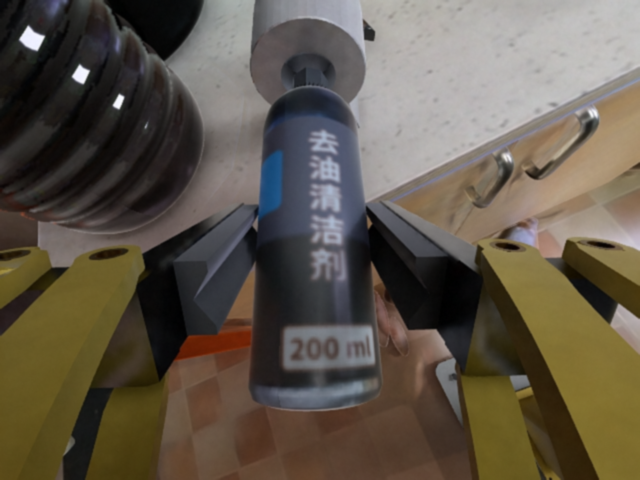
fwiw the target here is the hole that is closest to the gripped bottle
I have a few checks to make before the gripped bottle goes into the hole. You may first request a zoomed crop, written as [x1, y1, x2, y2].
[170, 0, 460, 290]
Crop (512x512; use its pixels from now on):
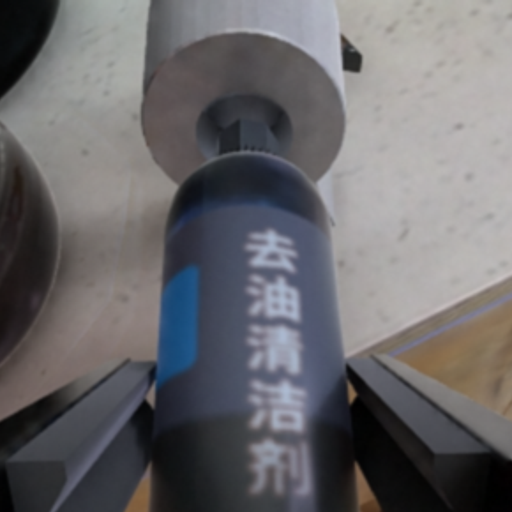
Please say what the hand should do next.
Swing the gripped bottle's tail end 4 deg to the far side, pivoting on its leading end. Move the gripped bottle 1 mm left. Then slide it straight in.
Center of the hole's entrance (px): (244, 137)
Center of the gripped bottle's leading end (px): (247, 148)
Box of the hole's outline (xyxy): [195, 91, 292, 175]
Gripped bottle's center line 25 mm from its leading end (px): (248, 208)
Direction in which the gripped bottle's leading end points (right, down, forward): [-0.03, -0.94, 0.35]
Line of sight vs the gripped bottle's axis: 40 deg
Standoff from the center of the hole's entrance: 5 mm
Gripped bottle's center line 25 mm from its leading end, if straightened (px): (247, 212)
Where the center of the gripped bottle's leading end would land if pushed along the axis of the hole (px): (247, 136)
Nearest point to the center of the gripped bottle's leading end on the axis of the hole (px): (244, 148)
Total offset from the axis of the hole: 1 mm
